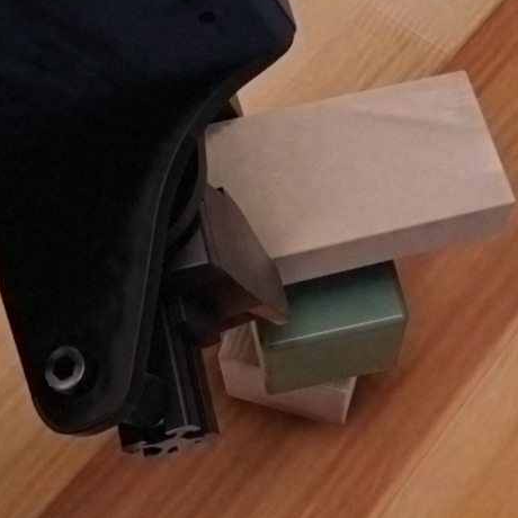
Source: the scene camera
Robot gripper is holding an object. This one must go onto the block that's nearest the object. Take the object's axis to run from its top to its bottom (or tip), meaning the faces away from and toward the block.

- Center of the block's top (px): (320, 269)
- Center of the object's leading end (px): (259, 218)
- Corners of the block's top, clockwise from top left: (231, 220), (375, 190), (413, 320), (261, 354)
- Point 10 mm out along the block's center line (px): (321, 248)
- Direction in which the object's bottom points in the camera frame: [-0.03, 0.46, 0.89]
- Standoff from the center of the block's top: 11 mm
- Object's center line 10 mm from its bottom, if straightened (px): (256, 193)
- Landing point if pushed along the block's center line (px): (261, 242)
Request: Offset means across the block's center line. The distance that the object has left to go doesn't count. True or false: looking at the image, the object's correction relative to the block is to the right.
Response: True
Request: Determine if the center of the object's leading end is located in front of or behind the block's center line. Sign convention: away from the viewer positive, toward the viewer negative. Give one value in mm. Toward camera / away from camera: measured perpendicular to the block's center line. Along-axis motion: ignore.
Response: +6
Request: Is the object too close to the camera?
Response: No.
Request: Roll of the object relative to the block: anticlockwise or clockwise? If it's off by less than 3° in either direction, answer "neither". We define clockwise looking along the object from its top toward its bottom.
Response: neither
